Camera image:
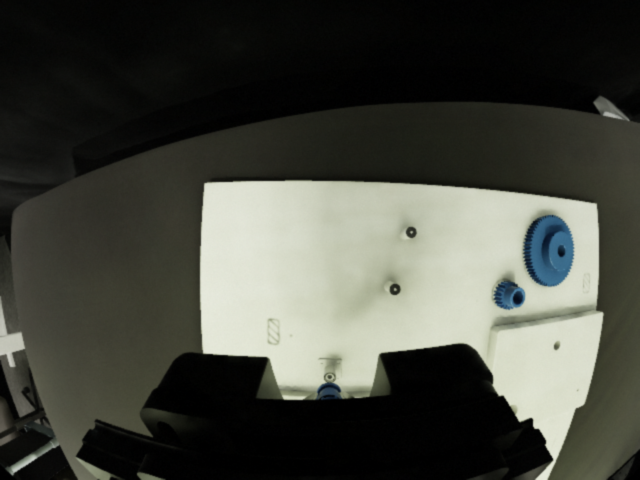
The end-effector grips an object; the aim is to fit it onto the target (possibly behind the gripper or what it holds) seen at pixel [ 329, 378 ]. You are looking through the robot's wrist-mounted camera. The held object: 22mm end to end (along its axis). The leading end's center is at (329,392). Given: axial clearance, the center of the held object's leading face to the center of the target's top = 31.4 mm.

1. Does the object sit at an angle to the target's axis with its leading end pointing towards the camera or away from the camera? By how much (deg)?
1° towards
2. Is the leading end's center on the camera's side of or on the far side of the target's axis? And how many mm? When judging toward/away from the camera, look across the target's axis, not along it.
4.8 mm to the camera's side
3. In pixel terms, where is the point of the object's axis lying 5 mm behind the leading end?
(329,396)
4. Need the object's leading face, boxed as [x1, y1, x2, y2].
[316, 382, 341, 402]
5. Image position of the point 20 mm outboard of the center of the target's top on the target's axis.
(329,390)
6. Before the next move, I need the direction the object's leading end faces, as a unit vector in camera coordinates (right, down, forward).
[0.01, 0.04, 1.00]
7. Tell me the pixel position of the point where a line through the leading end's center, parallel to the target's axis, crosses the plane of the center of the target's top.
(329,372)
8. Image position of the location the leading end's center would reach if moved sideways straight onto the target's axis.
(330,399)
